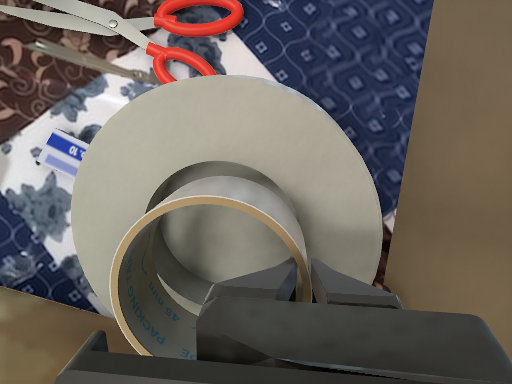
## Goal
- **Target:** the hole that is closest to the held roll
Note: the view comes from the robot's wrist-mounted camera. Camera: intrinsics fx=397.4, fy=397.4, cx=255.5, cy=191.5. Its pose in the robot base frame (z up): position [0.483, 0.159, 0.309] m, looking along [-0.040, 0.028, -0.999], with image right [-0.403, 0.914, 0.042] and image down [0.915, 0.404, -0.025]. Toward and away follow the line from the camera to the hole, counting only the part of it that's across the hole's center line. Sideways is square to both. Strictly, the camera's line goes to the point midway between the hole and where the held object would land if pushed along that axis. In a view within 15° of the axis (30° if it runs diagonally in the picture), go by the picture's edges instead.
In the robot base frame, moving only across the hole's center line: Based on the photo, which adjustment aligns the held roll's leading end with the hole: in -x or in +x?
-x

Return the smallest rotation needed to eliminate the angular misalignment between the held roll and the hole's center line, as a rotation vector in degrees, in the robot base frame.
[0, 5, 0]

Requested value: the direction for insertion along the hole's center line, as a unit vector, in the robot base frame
[-0.34, 0.00, -0.94]

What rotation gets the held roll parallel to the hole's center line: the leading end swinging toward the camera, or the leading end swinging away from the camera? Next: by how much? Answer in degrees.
toward, 5 degrees

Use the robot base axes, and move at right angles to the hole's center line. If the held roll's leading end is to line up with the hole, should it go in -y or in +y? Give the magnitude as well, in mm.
-y, 5.1 mm

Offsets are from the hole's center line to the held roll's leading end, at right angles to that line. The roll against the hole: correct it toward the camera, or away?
toward the camera
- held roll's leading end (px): (224, 255)
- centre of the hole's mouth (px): (221, 239)
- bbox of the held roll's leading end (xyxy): [146, 176, 305, 327]
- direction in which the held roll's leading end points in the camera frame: [0.06, -0.21, 0.98]
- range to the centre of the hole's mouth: 21.2 cm
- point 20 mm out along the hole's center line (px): (213, 256)
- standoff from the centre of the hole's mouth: 6.4 mm
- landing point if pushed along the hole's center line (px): (226, 249)
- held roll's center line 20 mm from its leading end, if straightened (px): (217, 273)
